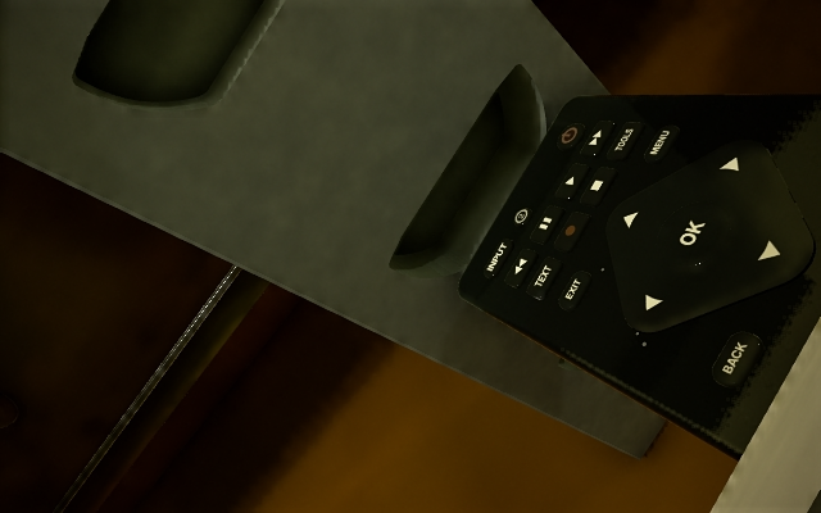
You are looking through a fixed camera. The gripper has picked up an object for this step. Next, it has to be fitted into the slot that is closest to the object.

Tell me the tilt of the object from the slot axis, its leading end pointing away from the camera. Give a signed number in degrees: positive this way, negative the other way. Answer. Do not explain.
4

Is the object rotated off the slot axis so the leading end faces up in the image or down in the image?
Down

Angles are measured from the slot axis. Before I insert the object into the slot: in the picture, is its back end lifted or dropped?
Lifted

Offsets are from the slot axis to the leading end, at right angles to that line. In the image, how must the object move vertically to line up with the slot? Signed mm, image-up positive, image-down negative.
+1 mm

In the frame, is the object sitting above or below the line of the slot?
Below

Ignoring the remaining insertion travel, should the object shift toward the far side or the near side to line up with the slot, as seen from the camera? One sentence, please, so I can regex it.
It should shift toward the near side.

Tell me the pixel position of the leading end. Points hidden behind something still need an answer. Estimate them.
(534, 212)

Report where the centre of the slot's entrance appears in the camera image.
(480, 186)

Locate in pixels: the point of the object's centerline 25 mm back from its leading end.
(609, 232)

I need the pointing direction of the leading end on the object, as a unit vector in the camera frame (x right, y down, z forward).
[-0.43, -0.24, 0.87]

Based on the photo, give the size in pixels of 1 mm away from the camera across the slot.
3.3

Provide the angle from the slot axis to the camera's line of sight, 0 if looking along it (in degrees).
37

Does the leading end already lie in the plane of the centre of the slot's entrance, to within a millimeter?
No

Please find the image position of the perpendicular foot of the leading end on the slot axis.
(496, 192)

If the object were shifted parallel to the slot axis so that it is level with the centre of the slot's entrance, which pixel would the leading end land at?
(518, 205)
